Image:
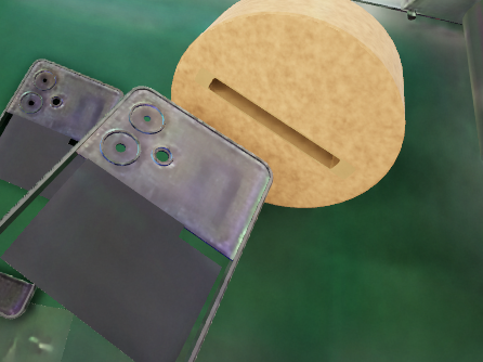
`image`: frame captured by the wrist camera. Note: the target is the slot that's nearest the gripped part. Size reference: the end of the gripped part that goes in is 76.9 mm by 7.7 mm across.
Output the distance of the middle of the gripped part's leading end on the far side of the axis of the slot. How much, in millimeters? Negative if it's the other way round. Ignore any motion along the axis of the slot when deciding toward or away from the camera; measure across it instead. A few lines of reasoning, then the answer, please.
Leading end at (204, 126), slot at (272, 123)
Gap along the axis ≈ 32.9 mm
Pushed straight in, it lands at (227, 93)
Its miss has a component of 4.9 px closer to the camera
Scale that way ≈ 1.55 px/mm
Offset = 4.9 / 1.55 = 3.2 mm
Answer: -3.2
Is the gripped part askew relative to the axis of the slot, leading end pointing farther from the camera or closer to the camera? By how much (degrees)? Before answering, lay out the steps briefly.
If it were straight, the gripped part would be seen about 41° from end-on
It's seen about 49° from end-on
Its tail end leans 49 - 41 = 8° farther from the camera, so its leading end points closer to the camera
Answer: Closer, 8°
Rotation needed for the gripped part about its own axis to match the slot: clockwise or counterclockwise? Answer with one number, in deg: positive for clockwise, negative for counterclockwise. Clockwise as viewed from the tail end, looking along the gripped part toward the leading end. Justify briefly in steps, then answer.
Across its leading end, its midline runs from (145, 88) to (268, 167)
Matched to the slot, that would run from (145, 86) to (266, 168)
So it's rolled about 2° counterclockwise
Answer: 2
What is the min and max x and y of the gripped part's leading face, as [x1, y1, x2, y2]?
[143, 83, 271, 171]
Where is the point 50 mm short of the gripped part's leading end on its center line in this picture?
(149, 207)
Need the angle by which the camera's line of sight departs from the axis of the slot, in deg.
35°
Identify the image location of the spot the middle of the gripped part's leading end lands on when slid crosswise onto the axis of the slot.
(255, 160)
